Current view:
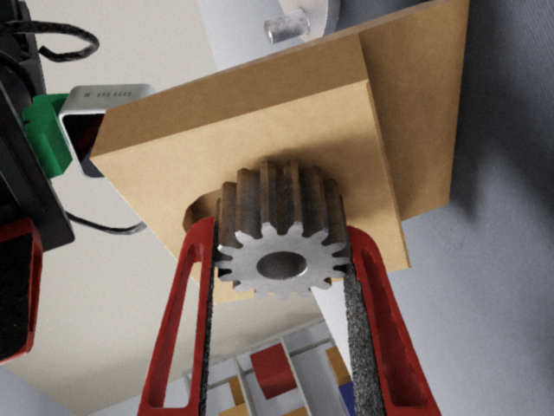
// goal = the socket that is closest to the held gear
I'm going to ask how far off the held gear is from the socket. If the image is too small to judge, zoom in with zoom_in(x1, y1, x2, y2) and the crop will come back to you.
zoom_in(90, 0, 410, 320)
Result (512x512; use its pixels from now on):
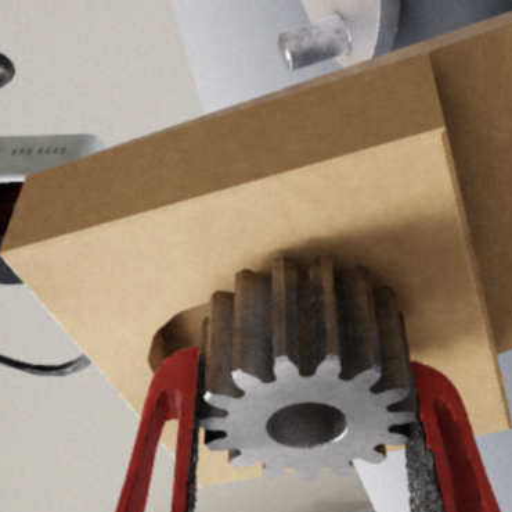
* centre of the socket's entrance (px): x=245, y=364
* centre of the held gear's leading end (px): x=302, y=325
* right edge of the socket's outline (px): x=341, y=365
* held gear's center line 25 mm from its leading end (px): x=307, y=424
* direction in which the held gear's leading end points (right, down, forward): [-0.03, -0.76, 0.65]
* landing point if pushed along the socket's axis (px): x=302, y=316
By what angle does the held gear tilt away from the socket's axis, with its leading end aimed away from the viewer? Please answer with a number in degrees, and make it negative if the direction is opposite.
0
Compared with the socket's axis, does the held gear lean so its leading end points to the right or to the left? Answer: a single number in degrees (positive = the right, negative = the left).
-1
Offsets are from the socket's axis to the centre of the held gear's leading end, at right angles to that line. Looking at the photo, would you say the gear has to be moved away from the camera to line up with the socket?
Yes
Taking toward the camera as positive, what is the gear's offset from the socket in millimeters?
16.5 mm
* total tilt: 1°
